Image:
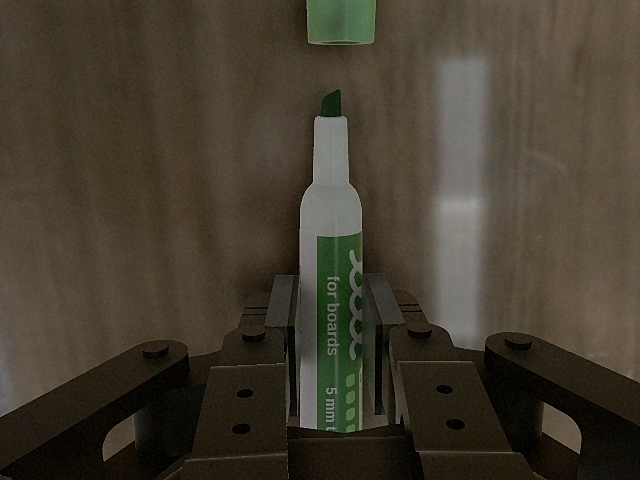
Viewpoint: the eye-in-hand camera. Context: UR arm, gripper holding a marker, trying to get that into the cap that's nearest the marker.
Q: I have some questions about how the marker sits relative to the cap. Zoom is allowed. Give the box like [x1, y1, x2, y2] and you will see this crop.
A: [260, 0, 470, 210]
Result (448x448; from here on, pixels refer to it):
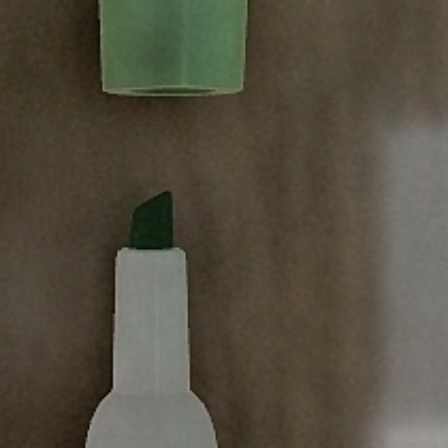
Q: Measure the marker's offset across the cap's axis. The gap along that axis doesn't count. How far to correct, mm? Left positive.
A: -2 mm
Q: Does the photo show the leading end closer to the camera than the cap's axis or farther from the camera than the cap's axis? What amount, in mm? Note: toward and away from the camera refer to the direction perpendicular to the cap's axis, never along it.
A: Can't tell exactly from this view: somewhere between 11 mm closer and 3 mm farther. A closer look or another angle would help.
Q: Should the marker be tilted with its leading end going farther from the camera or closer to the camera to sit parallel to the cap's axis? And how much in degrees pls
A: 1° closer
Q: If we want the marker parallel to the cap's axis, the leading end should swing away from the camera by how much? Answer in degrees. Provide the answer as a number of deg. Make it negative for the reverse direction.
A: -1
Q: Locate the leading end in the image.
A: (158,190)
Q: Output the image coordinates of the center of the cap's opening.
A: (172,91)
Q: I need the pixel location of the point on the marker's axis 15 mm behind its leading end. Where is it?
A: (158,322)
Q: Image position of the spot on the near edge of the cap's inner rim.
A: (172,88)
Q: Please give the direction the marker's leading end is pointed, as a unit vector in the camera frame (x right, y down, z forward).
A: [-0.01, -0.97, -0.25]
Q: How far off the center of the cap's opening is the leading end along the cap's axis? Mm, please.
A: 11 mm
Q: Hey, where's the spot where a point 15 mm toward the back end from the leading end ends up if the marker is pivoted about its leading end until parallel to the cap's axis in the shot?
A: (157,322)
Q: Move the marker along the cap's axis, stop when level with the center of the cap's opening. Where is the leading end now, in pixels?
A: (158,91)
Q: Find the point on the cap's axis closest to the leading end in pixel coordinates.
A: (171,190)
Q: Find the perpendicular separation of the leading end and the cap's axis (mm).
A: 2
